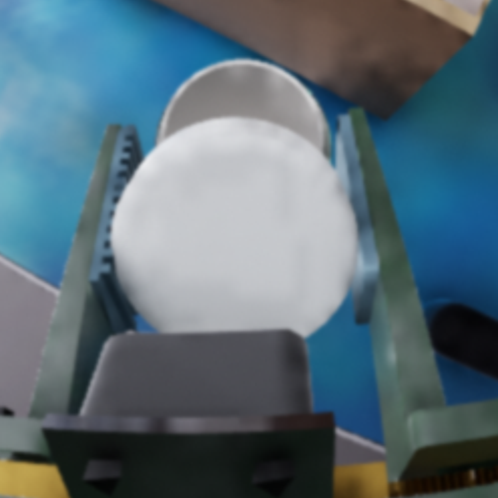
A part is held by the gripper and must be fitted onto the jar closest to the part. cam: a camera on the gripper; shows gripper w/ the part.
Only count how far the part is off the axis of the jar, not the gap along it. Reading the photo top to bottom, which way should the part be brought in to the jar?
Toward the top
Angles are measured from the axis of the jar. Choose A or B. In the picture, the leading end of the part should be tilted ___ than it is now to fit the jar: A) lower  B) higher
A
